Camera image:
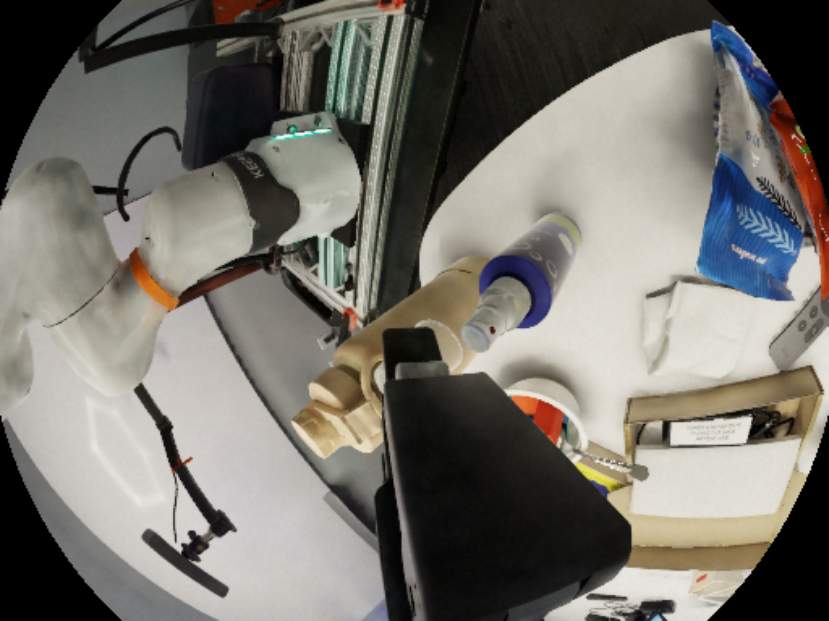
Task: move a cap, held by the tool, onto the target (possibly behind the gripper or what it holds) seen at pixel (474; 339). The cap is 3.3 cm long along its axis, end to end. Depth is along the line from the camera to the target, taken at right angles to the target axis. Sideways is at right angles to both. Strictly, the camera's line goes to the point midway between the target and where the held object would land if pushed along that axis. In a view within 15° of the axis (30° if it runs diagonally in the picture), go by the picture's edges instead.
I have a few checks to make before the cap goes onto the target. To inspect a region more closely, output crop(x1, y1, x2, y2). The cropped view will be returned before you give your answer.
crop(370, 220, 540, 390)
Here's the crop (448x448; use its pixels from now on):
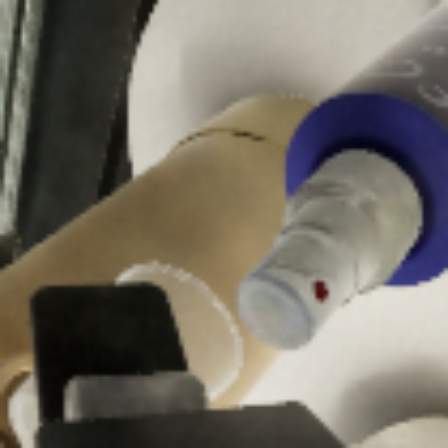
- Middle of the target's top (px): (274, 314)
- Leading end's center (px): (176, 329)
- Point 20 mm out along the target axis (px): (218, 375)
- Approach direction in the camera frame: [0.61, -0.46, 0.64]
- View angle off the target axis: 45°
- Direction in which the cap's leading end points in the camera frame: [0.60, -0.47, 0.65]
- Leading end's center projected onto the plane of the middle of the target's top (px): (225, 282)

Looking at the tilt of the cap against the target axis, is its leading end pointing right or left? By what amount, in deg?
Left, 1°
